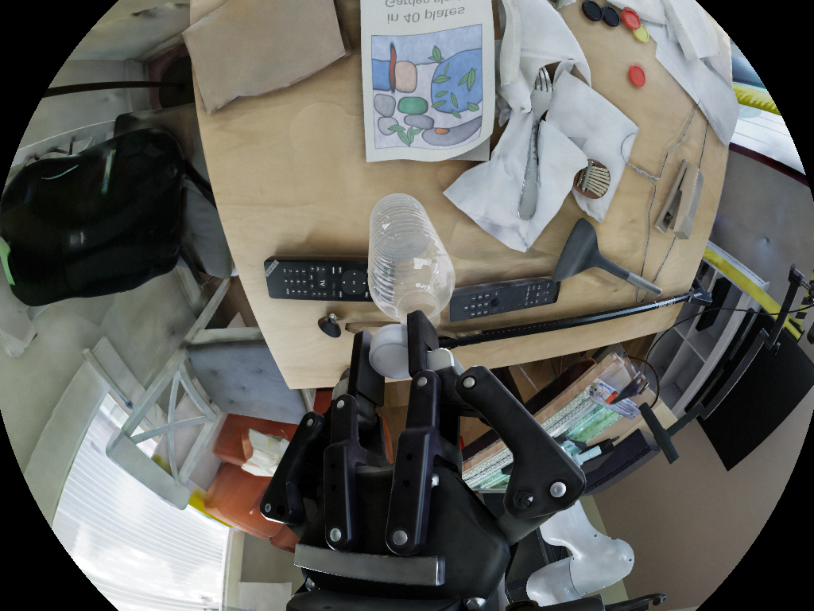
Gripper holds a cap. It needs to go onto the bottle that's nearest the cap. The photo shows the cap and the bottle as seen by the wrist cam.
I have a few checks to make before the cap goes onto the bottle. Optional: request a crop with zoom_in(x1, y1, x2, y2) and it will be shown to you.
zoom_in(320, 240, 480, 400)
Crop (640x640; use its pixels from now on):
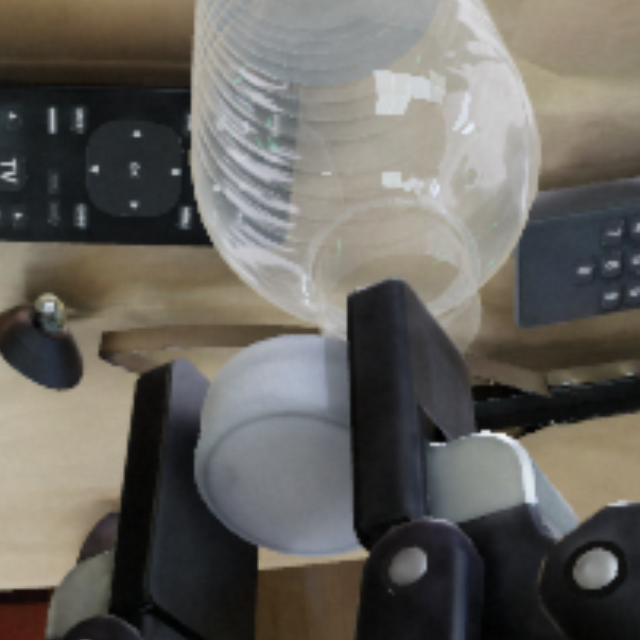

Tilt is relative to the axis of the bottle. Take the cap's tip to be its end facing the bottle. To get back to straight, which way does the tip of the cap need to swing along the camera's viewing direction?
Toward the camera

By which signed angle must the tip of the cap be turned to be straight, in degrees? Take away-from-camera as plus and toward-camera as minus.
-4.2°

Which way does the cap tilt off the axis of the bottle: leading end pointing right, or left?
Right

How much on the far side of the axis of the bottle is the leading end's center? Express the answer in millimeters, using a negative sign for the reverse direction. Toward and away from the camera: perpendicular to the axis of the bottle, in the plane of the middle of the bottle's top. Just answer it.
-2.3

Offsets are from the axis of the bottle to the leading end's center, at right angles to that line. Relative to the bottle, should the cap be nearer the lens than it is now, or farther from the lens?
Farther

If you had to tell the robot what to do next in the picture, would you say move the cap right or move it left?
I'd say move it right.

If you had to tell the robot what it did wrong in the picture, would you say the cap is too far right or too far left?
I'd say it's too far left.
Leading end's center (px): (312, 422)
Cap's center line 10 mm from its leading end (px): (303, 474)
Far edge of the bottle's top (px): (401, 349)
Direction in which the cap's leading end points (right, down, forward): [0.10, -0.54, 0.84]
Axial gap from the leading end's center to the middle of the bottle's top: 30.4 mm
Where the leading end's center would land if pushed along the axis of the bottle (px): (297, 283)
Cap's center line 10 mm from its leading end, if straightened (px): (319, 477)
